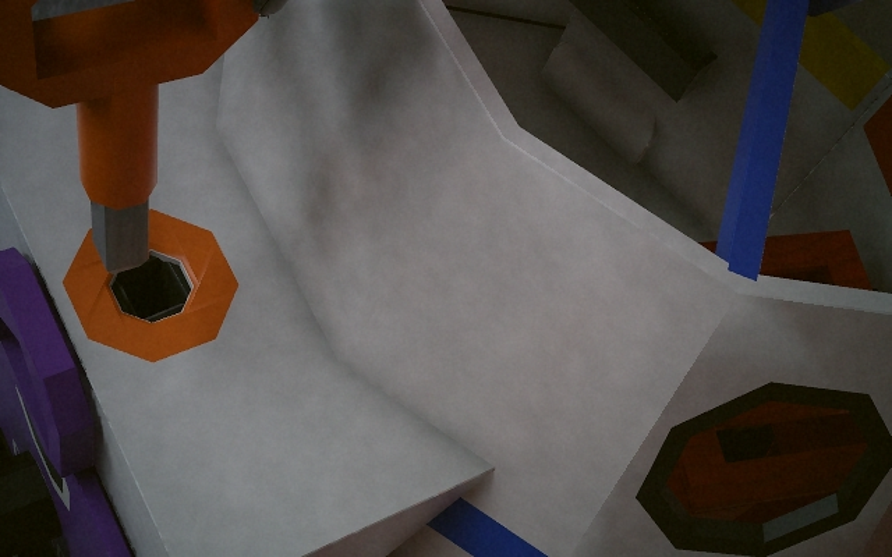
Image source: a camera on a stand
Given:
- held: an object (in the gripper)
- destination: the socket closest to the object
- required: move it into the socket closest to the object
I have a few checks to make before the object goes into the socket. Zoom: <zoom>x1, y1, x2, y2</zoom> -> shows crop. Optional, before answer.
<zoom>0, 120, 340, 460</zoom>
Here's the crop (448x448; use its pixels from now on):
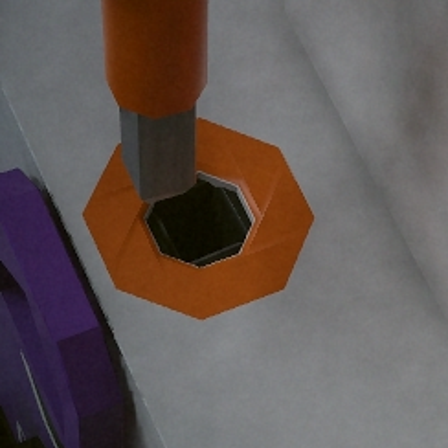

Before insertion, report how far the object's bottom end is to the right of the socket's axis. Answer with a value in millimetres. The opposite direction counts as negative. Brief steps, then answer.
Lower end at (159, 184), socket at (200, 216)
Gap along the axis ≈ 18.2 mm
Pushed straight in, it lands at (155, 241)
Its miss has a component of 42.5 px to the left
Scale that way ≈ 6.8 px/mm
Offset = 42.5 / 6.8 = 6.2 mm
=> -6.2

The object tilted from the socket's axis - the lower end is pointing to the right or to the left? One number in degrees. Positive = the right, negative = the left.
3

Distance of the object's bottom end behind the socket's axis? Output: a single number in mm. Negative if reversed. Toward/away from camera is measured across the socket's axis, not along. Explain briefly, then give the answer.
Lower end at (159, 184), socket at (200, 216)
Gap along the axis ≈ 18.2 mm
Pushed straight in, it lands at (155, 241)
Its miss has a component of 28.9 px toward the viewer
Scale that way ≈ 5.92 px/mm
Offset = 28.9 / 5.92 = 4.9 mm
=> -4.9

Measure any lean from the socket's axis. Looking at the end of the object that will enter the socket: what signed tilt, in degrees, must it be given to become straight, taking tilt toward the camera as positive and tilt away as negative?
-9°

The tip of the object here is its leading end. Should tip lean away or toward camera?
away

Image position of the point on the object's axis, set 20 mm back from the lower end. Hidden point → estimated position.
(157, 92)

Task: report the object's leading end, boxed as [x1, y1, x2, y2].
[127, 159, 190, 209]

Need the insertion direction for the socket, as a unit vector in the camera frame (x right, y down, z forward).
[-0.24, 0.46, 0.86]

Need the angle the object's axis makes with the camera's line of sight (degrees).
37

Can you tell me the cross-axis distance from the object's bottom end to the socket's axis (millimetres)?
7.9
